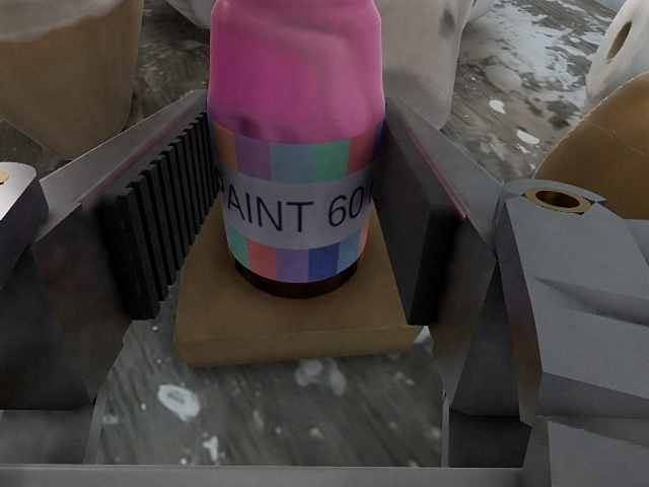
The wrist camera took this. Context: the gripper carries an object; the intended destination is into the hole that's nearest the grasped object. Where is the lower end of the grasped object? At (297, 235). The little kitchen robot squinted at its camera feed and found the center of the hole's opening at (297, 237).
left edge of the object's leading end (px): (230, 234)
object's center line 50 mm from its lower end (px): (297, 59)
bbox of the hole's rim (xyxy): [228, 187, 364, 299]
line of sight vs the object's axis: 48°
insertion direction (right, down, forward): [-0.07, 0.56, 0.82]
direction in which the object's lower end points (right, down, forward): [-0.04, 0.73, 0.69]
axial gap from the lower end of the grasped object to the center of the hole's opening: 4.9 mm
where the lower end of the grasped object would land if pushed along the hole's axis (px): (297, 244)

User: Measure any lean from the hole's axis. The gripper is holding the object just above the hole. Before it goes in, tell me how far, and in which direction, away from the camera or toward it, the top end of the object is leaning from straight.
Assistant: 12 degrees, away from the camera

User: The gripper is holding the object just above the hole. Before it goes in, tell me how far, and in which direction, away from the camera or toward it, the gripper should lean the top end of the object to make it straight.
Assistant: 12 degrees, toward the camera

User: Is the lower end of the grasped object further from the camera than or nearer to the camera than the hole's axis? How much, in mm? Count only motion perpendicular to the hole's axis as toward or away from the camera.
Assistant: nearer, 2.4 mm

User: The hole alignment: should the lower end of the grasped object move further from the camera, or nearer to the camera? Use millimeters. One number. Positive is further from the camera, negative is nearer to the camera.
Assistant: 2.4

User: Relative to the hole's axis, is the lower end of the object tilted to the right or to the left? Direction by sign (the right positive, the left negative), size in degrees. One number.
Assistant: 1
